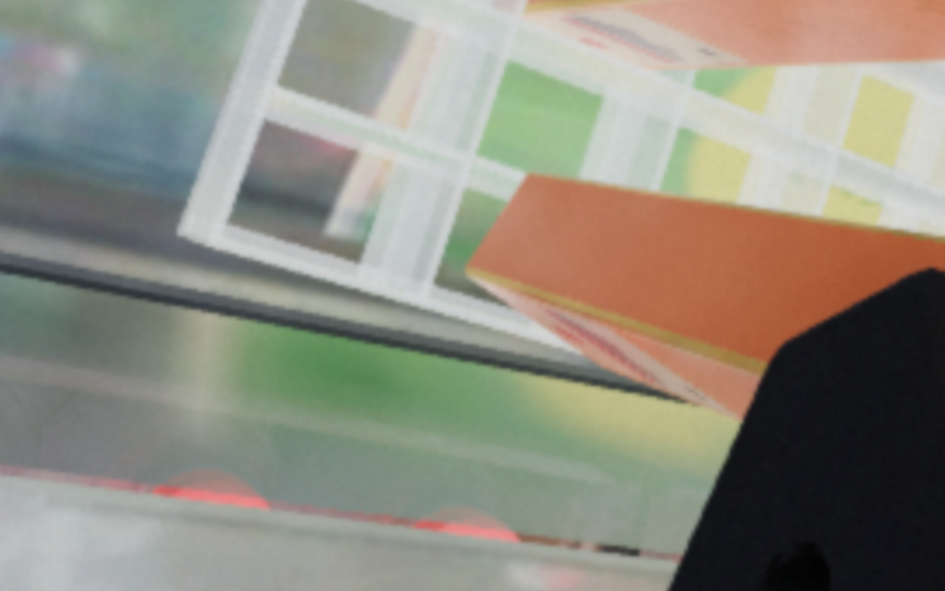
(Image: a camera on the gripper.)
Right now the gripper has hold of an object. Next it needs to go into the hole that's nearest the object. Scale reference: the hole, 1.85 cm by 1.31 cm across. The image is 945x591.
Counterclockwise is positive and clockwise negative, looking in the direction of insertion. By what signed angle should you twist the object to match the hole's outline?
+16°
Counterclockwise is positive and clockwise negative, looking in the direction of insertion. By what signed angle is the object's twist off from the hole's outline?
-16°
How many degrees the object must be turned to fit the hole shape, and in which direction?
16° counterclockwise
